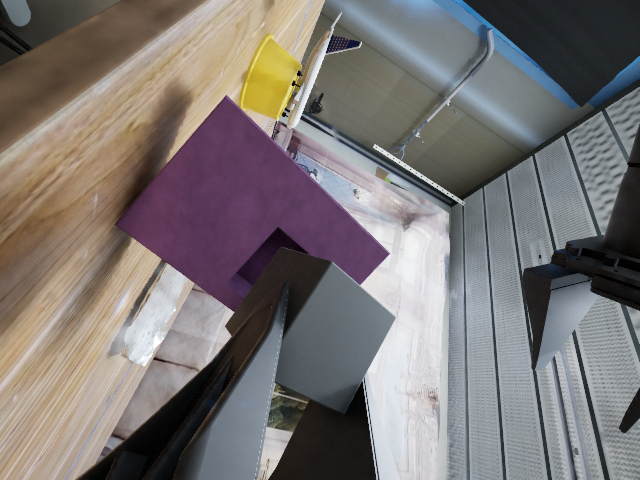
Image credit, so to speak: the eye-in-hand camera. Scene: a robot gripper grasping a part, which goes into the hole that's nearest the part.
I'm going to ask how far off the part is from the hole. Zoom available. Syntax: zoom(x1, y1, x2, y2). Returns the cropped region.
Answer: zoom(190, 200, 440, 450)
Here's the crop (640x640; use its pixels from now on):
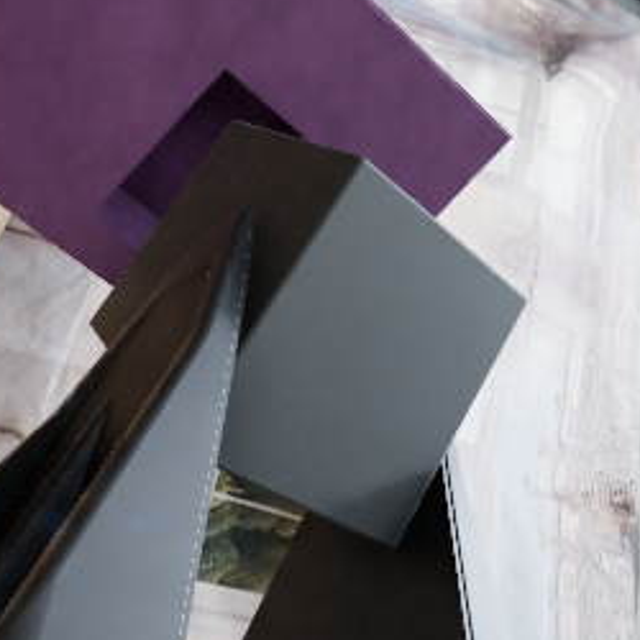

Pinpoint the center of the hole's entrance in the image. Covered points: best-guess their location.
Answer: (233, 204)

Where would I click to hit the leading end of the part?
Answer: (248, 273)

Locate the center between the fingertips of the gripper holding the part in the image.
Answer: (328, 296)

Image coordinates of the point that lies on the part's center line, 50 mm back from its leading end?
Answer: (372, 359)

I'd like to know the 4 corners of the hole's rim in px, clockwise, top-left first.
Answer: (225, 68), (369, 194), (241, 330), (90, 216)

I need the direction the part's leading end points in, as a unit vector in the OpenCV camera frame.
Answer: [-0.53, -0.10, 0.84]

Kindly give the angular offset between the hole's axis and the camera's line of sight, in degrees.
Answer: 20°

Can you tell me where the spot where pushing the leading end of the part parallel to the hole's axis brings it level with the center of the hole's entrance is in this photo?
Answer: (244, 219)

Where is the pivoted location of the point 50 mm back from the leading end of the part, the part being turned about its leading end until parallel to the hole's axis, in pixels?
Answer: (258, 407)

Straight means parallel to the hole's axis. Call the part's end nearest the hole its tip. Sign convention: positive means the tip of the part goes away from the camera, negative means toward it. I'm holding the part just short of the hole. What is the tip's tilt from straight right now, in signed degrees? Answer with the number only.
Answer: 5

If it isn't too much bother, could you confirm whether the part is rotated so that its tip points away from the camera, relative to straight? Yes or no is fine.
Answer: Yes

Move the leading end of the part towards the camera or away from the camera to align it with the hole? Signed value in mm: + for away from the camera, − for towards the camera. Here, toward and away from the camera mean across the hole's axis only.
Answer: -4.6

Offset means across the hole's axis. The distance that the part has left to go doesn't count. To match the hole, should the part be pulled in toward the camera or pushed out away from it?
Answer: Pulled in

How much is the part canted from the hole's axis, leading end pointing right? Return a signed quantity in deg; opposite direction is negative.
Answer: -24

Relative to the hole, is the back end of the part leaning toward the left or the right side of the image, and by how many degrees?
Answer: Toward the right side, 24 degrees
